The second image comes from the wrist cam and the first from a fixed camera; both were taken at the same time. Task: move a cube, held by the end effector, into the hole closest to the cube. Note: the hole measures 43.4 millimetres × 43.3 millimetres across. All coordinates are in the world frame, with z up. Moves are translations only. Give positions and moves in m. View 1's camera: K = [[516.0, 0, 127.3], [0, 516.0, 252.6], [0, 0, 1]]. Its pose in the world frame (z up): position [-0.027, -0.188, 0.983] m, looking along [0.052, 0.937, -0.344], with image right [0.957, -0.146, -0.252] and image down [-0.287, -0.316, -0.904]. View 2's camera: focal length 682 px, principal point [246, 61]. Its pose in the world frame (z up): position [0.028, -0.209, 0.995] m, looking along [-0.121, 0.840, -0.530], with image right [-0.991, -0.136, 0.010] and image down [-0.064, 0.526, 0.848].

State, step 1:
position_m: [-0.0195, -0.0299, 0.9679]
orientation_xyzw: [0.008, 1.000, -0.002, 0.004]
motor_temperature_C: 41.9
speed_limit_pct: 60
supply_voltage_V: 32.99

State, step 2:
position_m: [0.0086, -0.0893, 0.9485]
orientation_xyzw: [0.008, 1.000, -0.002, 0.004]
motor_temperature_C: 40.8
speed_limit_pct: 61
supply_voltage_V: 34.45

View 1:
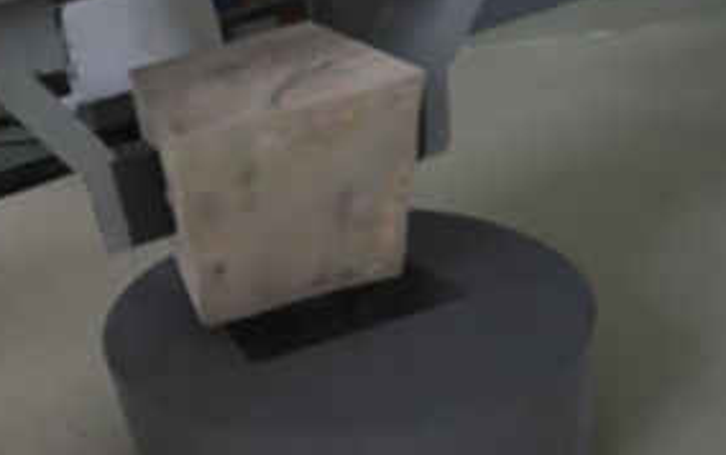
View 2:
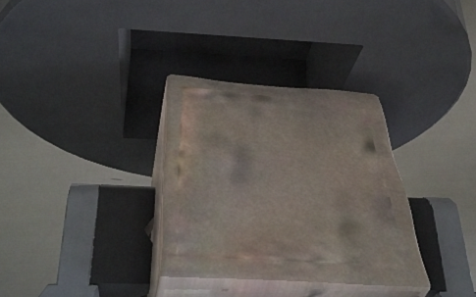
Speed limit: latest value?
61%
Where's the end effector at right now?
[0.0086, -0.0893, 0.9485]
